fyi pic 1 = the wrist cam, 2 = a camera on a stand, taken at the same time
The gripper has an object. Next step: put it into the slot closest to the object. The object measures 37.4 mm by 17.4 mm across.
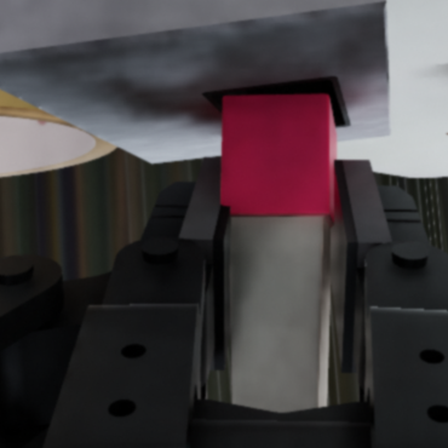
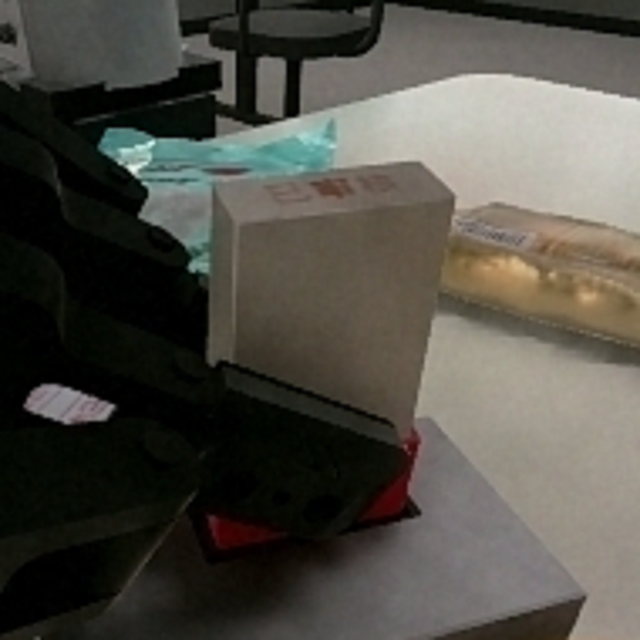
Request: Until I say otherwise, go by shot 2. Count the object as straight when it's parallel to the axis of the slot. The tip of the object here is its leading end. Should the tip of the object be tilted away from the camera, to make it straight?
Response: No

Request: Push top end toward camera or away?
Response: away

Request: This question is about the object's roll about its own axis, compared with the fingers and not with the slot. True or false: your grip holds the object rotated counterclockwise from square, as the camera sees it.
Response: True

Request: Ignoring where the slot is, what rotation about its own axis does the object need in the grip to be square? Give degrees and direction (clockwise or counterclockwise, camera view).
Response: 5° clockwise

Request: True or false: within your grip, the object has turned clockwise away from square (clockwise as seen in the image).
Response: False

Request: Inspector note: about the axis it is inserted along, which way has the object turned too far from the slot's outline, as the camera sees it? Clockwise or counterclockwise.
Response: clockwise

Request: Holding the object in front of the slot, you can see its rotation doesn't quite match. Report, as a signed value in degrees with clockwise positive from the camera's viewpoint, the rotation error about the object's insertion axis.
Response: +2 degrees

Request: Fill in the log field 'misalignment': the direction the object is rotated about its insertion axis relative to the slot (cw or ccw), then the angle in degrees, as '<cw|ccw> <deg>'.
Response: cw 2

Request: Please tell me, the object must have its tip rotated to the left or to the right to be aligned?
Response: To the right.

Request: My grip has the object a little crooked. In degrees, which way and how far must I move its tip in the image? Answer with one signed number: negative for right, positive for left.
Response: -2°
